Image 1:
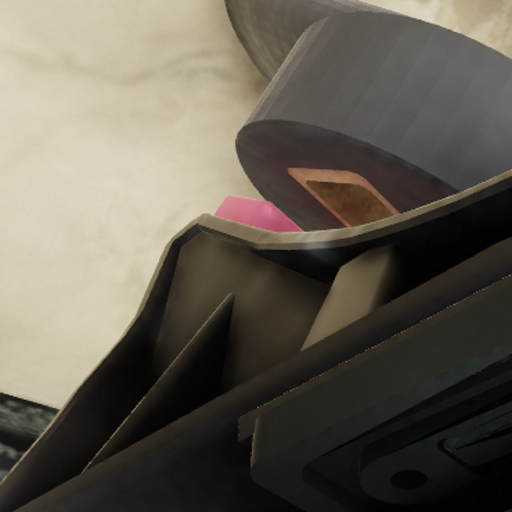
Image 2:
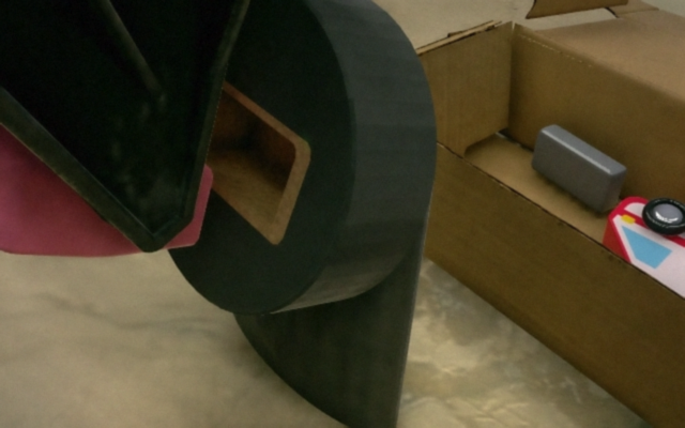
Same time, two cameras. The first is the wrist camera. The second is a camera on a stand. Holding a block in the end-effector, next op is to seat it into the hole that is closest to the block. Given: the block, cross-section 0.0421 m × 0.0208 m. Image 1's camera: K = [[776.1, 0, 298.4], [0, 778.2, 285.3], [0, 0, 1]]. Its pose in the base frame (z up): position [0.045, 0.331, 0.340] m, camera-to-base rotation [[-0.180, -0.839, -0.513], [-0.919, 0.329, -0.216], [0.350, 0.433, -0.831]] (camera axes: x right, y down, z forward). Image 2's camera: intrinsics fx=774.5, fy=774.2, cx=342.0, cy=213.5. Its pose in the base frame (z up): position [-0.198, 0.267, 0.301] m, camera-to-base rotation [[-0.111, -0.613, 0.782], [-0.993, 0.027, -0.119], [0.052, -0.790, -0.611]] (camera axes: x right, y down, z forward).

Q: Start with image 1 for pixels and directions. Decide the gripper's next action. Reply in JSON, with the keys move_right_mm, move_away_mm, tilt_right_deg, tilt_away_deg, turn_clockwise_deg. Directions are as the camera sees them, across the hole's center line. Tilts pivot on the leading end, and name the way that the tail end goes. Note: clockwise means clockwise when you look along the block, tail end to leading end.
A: {"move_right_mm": 14.1, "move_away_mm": -3.1, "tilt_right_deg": 2, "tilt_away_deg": -2, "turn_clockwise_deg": 2}
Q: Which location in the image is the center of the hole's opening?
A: [390, 239]
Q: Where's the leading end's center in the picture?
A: [311, 250]
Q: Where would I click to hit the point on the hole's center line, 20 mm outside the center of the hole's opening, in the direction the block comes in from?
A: [346, 315]
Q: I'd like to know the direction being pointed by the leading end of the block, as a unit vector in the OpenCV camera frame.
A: [0.54, -0.83, 0.17]
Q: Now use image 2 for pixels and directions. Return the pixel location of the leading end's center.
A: [163, 168]
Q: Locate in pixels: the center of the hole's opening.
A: [232, 146]
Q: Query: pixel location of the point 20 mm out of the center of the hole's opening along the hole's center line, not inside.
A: [159, 146]
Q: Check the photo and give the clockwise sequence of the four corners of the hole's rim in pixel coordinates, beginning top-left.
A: [197, 69], [299, 147], [270, 231], [176, 146]
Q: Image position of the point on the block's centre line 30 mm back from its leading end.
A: [41, 175]
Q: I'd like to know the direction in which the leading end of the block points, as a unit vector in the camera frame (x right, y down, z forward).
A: [0.72, -0.09, 0.68]
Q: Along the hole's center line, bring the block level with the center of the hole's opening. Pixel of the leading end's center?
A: [199, 168]
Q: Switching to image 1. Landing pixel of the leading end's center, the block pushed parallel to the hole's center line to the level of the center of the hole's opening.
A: [334, 211]
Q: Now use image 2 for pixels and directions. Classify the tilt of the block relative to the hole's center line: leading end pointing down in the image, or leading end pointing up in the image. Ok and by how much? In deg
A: up, 1.9°
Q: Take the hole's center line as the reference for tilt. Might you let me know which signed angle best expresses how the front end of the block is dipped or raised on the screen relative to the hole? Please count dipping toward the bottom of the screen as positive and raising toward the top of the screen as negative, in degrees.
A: -1.9°
